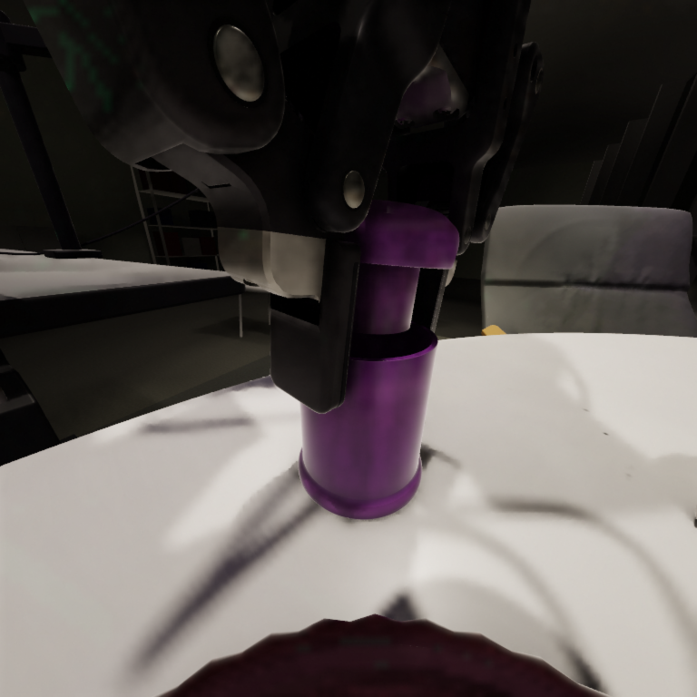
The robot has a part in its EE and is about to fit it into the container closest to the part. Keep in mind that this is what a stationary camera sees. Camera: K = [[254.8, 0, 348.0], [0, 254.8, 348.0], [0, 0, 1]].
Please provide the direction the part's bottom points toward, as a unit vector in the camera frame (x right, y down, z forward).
[-0.08, 0.93, 0.35]
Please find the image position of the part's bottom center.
(362, 319)
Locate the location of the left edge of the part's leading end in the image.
(316, 315)
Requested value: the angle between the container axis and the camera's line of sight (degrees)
72°
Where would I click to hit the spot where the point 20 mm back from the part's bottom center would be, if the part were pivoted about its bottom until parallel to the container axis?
(365, 251)
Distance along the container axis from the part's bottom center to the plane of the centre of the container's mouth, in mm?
3 mm
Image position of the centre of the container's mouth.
(365, 331)
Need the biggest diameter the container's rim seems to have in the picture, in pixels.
131 px
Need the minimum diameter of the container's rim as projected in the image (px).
42 px
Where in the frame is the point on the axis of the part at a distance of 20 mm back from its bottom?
(370, 251)
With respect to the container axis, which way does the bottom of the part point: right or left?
left
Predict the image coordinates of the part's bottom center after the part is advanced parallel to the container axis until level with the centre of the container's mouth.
(362, 329)
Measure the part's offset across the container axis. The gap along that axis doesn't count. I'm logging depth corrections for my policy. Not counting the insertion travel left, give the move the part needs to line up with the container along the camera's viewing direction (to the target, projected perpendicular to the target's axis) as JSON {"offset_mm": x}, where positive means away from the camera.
{"offset_mm": -2}
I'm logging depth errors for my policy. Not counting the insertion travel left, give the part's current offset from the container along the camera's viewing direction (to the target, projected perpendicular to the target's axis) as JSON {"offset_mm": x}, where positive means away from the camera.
{"offset_mm": 2}
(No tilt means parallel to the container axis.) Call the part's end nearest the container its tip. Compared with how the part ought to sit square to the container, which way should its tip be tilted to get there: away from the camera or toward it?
Away from the camera
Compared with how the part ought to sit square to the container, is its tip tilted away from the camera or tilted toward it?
Toward it
